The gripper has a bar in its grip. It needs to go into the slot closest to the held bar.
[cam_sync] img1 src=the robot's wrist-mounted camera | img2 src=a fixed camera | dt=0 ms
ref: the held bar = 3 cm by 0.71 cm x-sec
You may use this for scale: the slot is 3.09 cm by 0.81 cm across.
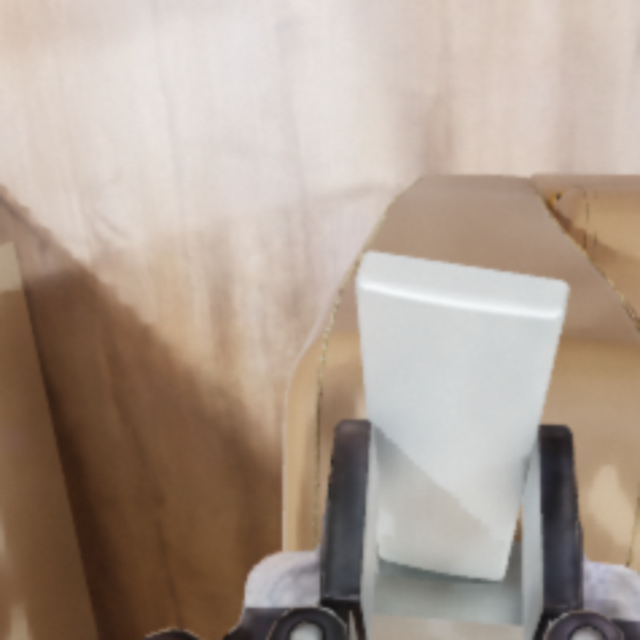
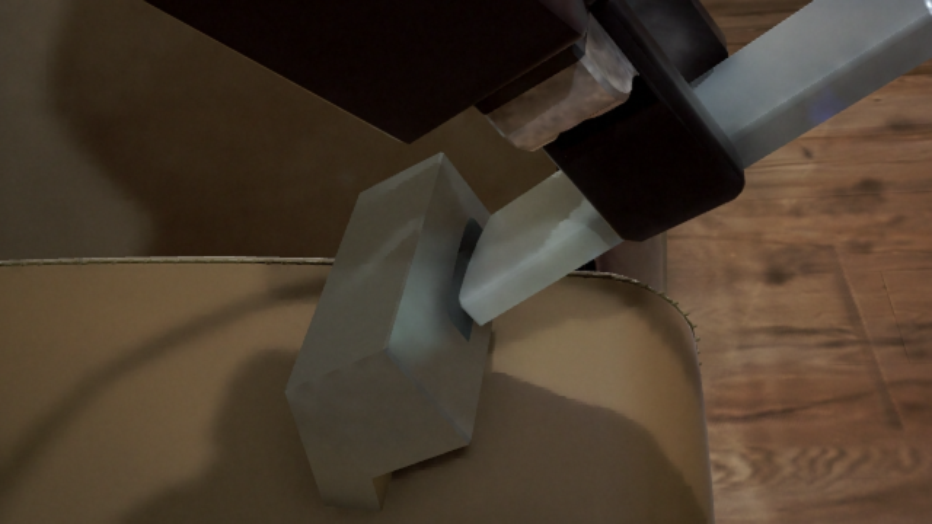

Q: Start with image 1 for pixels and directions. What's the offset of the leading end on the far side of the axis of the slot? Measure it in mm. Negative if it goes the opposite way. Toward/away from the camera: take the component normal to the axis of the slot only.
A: -0.6
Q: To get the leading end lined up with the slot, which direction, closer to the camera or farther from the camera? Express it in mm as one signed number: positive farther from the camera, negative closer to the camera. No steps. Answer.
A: +0.6
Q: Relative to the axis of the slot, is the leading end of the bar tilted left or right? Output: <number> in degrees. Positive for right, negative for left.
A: -0.5
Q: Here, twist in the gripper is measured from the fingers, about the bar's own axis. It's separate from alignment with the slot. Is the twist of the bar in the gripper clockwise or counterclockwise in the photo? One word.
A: clockwise
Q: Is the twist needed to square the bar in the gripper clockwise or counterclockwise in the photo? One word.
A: counterclockwise
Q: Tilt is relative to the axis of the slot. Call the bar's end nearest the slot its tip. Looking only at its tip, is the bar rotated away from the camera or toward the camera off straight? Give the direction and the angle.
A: Away from the camera, 9.4°
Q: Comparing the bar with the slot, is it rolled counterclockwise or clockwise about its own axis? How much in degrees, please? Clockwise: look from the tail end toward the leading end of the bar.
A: Clockwise, 6.2°
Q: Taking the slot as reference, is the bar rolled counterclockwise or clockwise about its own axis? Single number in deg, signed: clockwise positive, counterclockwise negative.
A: +6.2
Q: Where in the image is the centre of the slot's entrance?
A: [438, 567]
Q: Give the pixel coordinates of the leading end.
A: [441, 560]
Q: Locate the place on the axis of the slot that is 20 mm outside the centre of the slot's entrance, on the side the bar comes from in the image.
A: [441, 515]
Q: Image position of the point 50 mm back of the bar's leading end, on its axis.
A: [450, 441]
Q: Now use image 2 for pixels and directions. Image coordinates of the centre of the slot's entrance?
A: [468, 273]
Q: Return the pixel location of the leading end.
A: [482, 266]
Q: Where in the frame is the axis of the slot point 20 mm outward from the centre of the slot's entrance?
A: [558, 233]
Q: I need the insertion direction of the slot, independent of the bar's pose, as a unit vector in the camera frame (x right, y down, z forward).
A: [-0.82, 0.36, 0.44]
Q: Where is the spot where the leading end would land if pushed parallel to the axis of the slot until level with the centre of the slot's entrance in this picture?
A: [466, 273]
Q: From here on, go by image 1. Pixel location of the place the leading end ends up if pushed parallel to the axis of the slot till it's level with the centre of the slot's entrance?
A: [441, 569]
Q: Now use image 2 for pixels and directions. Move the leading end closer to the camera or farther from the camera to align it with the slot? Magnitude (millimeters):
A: Farther, 0.9 mm
